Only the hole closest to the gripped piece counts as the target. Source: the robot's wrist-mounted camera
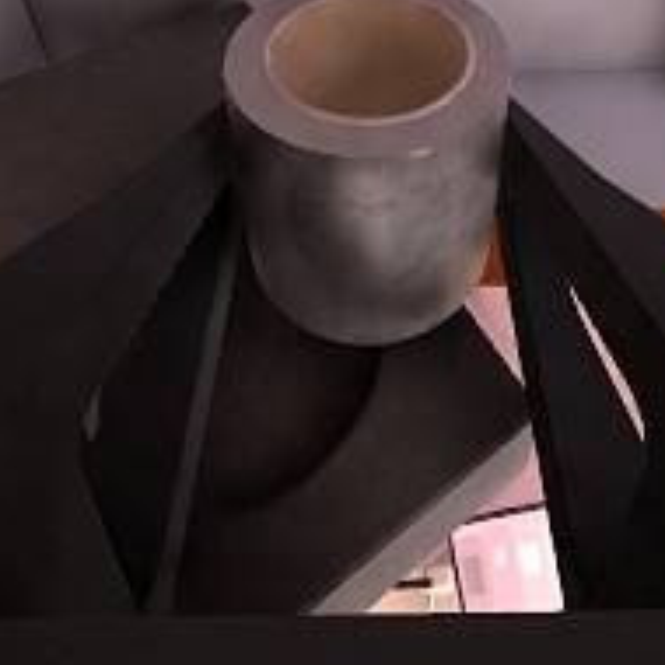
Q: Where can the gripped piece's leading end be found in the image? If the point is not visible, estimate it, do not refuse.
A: (370, 223)
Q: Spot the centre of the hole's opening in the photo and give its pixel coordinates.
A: (238, 322)
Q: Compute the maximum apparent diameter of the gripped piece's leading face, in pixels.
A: 239 px
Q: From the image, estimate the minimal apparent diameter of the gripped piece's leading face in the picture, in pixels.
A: 212 px
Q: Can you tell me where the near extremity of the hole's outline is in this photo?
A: (240, 513)
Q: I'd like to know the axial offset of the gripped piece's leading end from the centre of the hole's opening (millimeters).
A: 4.6 mm
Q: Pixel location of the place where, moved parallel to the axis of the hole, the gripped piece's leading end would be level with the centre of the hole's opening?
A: (370, 237)
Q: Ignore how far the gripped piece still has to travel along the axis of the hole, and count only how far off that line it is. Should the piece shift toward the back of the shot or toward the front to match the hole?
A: Toward the front
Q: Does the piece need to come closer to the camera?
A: Yes.
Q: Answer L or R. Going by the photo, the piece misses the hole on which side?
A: R
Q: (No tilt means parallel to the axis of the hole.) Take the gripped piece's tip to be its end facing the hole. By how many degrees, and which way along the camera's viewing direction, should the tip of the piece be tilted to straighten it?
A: 3° away from the camera
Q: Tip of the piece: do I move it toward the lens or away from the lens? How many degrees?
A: Away from the lens, 3°
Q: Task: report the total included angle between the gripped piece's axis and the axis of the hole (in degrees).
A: 3 deg
